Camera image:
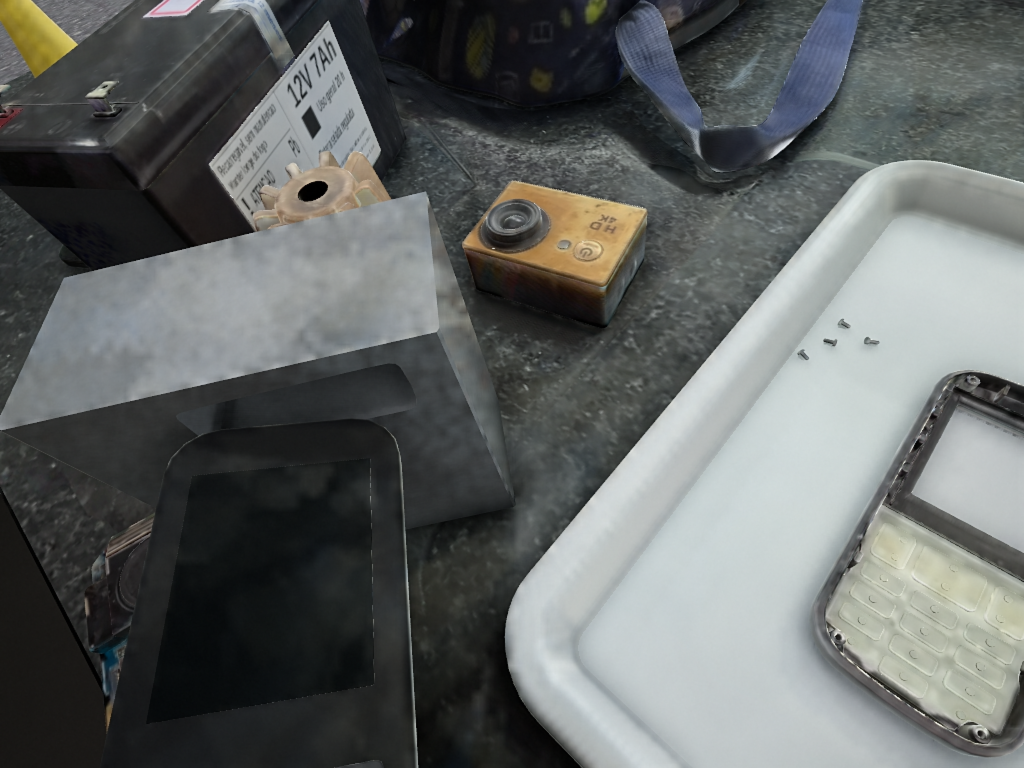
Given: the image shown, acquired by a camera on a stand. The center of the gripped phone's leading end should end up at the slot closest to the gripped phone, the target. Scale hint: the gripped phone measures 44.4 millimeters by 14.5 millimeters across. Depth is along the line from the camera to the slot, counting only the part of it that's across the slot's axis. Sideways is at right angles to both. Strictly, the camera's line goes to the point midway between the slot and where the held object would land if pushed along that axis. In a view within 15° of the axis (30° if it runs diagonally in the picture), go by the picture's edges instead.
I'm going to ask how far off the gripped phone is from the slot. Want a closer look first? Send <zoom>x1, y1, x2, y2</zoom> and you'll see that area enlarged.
<zoom>50, 200, 590, 740</zoom>
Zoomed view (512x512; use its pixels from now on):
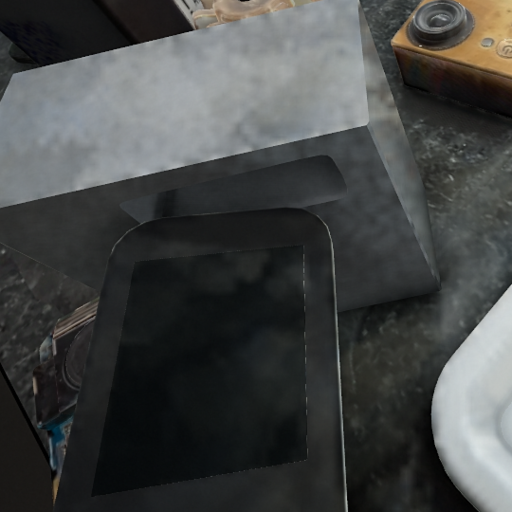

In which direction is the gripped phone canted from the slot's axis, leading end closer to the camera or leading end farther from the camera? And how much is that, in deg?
0°

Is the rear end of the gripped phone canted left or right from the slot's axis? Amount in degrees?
right, 1°

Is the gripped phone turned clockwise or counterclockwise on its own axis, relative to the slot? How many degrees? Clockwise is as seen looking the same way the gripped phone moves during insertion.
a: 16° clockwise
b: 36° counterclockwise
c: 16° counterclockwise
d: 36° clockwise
a

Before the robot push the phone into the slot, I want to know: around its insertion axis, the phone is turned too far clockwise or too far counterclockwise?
Too far clockwise

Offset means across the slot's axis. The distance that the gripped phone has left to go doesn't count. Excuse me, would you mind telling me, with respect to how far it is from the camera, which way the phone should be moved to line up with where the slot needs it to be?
Nearer the camera

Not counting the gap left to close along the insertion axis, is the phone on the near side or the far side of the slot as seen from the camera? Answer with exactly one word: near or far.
far

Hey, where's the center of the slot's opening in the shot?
(238, 198)

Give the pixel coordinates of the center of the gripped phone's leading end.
(232, 224)

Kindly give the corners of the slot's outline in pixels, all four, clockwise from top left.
(110, 201), (329, 152), (354, 195), (160, 238)

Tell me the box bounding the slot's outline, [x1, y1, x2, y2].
[110, 152, 354, 238]

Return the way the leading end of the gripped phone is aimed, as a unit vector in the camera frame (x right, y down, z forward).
[-0.17, -0.81, 0.56]

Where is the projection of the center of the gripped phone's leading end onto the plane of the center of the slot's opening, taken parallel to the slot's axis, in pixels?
(233, 214)
